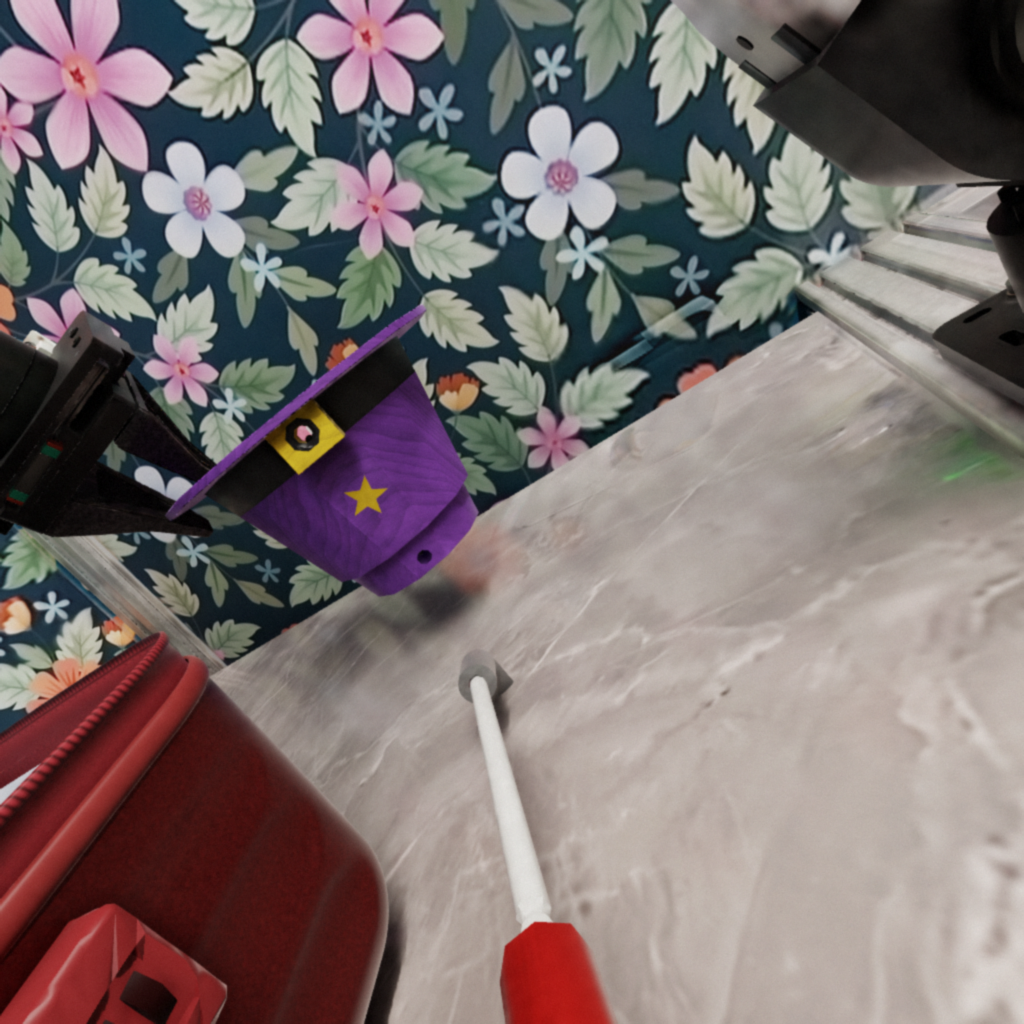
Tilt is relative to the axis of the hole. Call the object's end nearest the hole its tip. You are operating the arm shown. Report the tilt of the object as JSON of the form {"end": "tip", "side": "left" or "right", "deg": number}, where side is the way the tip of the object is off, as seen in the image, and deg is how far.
{"end": "tip", "side": "left", "deg": 5}

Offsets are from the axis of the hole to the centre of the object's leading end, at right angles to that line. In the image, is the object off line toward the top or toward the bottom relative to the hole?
Toward the top

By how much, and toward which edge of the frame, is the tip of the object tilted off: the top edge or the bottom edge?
5° toward the top edge
